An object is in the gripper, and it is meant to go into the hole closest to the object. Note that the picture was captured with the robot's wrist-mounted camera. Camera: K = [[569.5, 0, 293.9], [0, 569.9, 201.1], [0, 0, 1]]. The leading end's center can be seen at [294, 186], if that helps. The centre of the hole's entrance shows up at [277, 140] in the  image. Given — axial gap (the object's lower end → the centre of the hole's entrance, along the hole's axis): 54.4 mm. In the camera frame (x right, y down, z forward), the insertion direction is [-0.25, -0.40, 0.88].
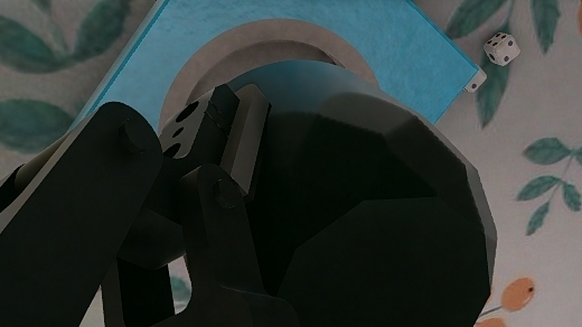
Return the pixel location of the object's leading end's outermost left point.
[168, 200]
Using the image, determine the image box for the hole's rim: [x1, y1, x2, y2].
[178, 40, 368, 227]
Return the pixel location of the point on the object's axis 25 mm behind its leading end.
[320, 220]
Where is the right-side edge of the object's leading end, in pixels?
[407, 173]
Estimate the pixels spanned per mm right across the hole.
2.5
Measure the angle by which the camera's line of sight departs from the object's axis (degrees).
27.2
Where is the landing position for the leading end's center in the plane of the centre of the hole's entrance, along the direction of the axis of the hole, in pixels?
[259, 134]
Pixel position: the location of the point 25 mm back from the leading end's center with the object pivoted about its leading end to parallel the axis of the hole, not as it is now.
[317, 221]
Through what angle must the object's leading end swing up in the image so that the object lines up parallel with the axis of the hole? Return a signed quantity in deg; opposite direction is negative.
+0.5
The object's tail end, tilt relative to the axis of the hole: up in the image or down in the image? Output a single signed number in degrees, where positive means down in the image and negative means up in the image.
-0.5
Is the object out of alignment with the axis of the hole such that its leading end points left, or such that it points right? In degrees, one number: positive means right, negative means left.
-1.5
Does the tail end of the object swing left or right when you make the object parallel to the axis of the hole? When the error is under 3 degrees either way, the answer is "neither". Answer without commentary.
neither
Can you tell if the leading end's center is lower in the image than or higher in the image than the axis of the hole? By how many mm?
3.0 mm higher
